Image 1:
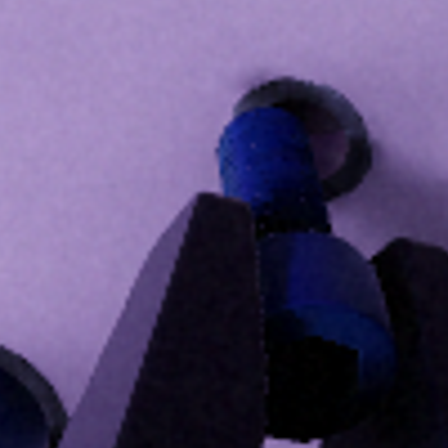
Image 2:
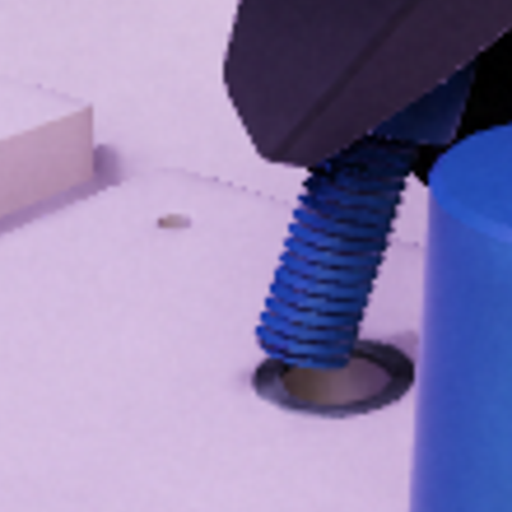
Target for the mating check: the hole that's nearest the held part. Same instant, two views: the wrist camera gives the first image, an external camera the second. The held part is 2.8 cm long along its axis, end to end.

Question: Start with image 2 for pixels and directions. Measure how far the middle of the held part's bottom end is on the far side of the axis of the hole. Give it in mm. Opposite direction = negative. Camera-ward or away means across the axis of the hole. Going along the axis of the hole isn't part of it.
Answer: -1.3

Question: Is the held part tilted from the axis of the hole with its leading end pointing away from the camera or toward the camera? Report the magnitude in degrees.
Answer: Toward, 11°

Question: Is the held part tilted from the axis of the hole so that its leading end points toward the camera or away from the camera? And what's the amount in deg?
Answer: Toward, 11°

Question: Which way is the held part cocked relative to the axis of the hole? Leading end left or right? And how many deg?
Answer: Left, 14°

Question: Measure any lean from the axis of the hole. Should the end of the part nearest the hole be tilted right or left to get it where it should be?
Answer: right
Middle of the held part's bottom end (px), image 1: (262, 142)
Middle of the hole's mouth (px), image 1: (298, 143)
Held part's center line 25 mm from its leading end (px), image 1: (302, 343)
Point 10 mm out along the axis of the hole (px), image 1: (278, 200)
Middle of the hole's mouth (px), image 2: (336, 375)
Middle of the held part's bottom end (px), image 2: (301, 350)
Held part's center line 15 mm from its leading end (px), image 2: (357, 179)
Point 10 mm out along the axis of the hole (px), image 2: (340, 270)
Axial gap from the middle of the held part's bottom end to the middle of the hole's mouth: 3.3 mm
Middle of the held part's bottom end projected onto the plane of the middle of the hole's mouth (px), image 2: (300, 384)
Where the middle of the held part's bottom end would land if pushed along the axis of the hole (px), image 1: (269, 125)

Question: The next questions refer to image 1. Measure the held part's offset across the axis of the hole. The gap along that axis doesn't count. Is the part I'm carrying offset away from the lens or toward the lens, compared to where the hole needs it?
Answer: It's offset toward the lens.
